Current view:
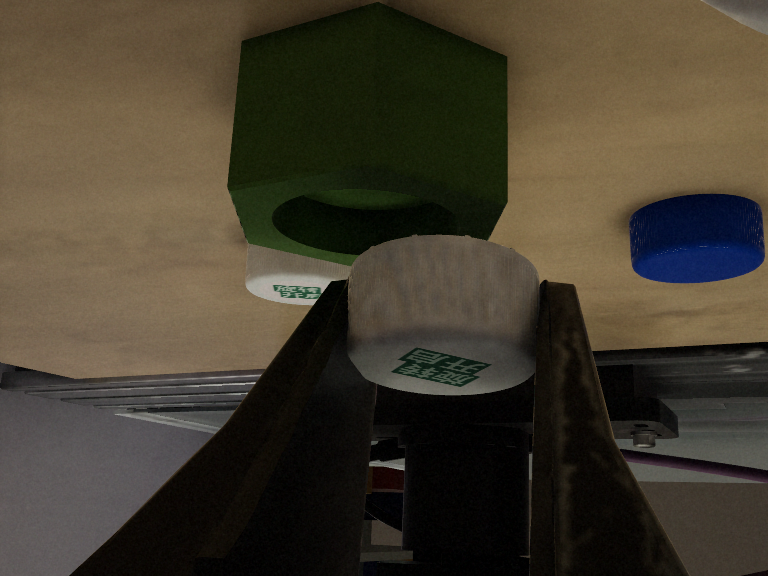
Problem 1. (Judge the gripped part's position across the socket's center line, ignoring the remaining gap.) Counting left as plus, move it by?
13.0 mm

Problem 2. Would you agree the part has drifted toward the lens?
Yes

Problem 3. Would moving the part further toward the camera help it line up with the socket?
No

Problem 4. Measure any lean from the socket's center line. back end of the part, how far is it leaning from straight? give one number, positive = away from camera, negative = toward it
-9°

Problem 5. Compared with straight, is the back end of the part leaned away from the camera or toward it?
Toward the camera

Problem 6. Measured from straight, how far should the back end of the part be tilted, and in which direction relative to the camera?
9°, away from the camera

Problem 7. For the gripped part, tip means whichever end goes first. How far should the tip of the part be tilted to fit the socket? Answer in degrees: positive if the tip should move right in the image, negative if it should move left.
-2°

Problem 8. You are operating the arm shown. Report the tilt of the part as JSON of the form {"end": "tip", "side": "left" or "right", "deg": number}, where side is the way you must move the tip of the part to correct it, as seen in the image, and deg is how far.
{"end": "tip", "side": "left", "deg": 2}
